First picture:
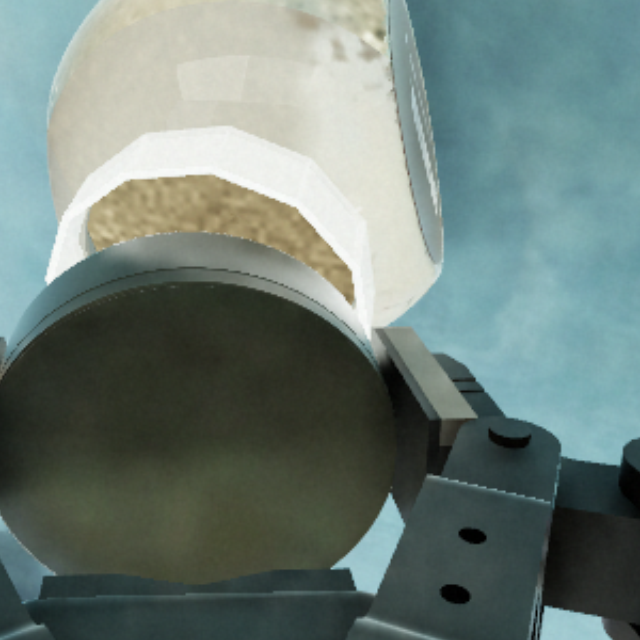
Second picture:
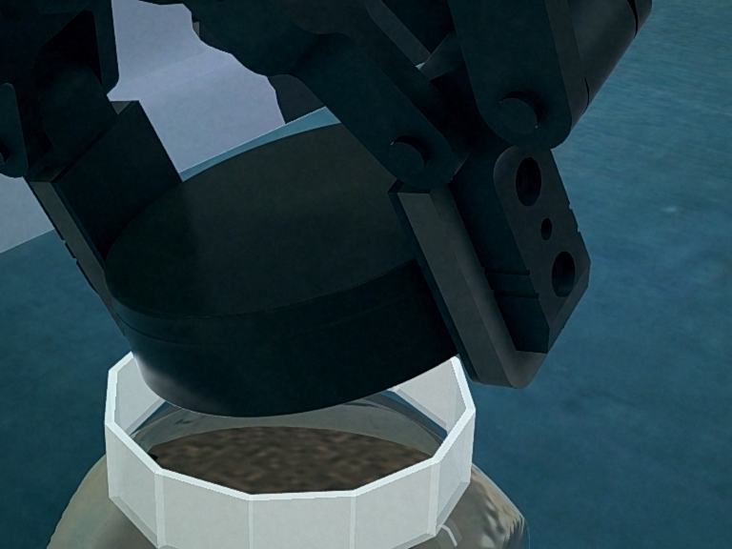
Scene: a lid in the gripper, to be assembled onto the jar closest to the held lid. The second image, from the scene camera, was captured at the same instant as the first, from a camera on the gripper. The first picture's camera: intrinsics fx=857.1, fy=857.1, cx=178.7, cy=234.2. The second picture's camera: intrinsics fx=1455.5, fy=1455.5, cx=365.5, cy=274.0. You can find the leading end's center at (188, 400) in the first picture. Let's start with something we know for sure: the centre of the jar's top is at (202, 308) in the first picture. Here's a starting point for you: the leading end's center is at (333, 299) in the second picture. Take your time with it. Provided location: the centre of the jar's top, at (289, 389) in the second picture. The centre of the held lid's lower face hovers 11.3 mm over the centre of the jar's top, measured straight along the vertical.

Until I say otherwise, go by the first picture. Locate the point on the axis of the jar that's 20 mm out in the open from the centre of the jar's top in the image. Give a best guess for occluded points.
(174, 387)

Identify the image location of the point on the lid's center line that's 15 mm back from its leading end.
(190, 457)

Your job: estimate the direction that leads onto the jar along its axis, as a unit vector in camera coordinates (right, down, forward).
[0.24, -0.56, 0.80]

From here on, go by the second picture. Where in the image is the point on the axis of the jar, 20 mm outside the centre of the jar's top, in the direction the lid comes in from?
(290, 277)

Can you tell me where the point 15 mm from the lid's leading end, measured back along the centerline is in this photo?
(306, 216)

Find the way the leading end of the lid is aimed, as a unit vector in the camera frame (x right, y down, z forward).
[0.27, 0.86, 0.44]

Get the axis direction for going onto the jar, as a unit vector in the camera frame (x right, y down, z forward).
[-0.03, 0.88, 0.47]

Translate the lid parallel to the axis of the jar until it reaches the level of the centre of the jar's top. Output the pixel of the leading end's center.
(332, 360)

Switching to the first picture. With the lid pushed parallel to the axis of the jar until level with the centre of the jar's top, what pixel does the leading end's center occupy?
(202, 356)

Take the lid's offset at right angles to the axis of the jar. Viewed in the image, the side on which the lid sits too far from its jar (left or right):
Right

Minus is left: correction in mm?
-2.9 mm

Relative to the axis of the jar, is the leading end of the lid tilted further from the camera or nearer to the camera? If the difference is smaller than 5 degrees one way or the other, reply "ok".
Further

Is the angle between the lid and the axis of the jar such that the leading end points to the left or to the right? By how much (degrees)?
Left, 11.6 degrees

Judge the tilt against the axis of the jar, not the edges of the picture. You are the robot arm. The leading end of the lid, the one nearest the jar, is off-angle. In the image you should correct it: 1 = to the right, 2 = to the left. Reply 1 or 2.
1

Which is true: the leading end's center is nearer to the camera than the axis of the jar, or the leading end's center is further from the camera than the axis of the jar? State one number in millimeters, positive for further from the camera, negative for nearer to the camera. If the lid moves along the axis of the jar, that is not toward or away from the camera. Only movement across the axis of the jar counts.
11.0

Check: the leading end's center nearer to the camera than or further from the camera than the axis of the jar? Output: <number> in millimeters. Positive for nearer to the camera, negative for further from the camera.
-11.0

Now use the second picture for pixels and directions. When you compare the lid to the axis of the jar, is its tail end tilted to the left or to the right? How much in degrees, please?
Left, 17.2 degrees

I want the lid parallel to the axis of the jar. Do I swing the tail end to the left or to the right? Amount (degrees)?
Right, 17.2 degrees
